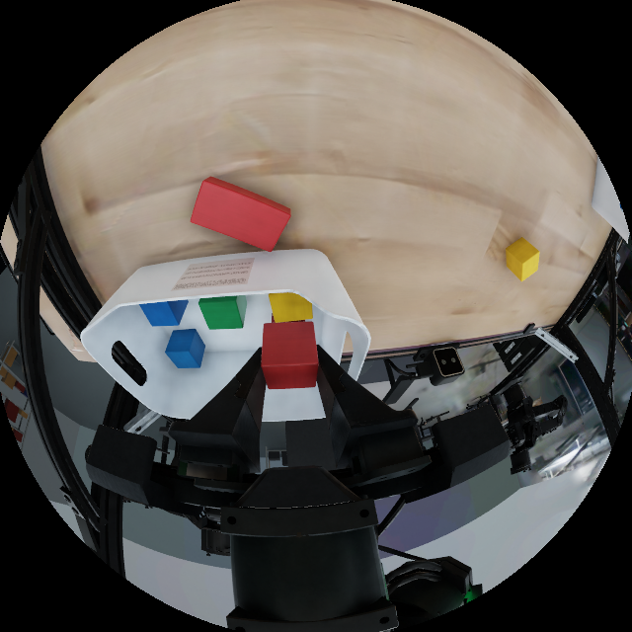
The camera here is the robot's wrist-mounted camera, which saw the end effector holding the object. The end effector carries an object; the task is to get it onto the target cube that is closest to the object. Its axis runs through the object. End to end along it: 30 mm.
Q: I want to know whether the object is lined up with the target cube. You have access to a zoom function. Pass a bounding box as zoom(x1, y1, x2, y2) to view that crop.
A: zoom(210, 260, 360, 410)
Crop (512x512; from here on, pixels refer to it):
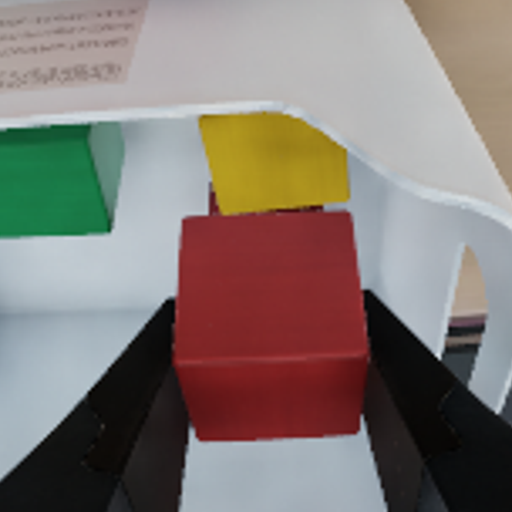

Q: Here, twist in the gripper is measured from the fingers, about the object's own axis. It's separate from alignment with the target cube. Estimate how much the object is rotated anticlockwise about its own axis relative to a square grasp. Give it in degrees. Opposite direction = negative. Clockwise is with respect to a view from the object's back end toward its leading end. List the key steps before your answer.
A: Across its leading end, its midline runs from (190, 265) to (348, 259)
Square in the fingers, that would run from (190, 266) to (348, 258)
So it's rolled about 1° clockwise
Answer: -1

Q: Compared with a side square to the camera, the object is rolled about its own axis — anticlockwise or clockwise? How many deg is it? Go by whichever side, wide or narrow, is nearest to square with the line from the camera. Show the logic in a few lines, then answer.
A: Across its leading end, its midline runs from (190, 265) to (348, 259)
Square to the camera, that would run from (190, 264) to (348, 260)
So it's rolled about 1° anticlockwise
Answer: 1 degree anticlockwise

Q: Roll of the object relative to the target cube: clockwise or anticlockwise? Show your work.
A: Across its leading end, its midline runs from (190, 265) to (348, 259)
Matched to the target cube, that would run from (191, 270) to (348, 254)
So it's rolled about 5° clockwise
Answer: clockwise

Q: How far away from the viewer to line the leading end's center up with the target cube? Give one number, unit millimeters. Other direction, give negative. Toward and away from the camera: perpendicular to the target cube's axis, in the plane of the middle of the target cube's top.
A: +0.1

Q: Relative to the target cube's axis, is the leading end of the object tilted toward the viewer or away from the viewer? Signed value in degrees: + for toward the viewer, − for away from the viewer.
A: +2
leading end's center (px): (269, 262)
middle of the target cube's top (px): (277, 162)
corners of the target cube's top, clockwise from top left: (194, 116), (344, 100), (351, 204), (220, 217)
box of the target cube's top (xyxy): [194, 100, 351, 217]
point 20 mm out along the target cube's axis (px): (280, 233)
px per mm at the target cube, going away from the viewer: 3.4
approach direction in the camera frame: [-0.11, -0.71, 0.70]
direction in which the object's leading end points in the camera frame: [-0.10, -0.73, 0.67]
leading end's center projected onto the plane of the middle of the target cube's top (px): (266, 163)
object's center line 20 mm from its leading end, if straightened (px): (272, 351)
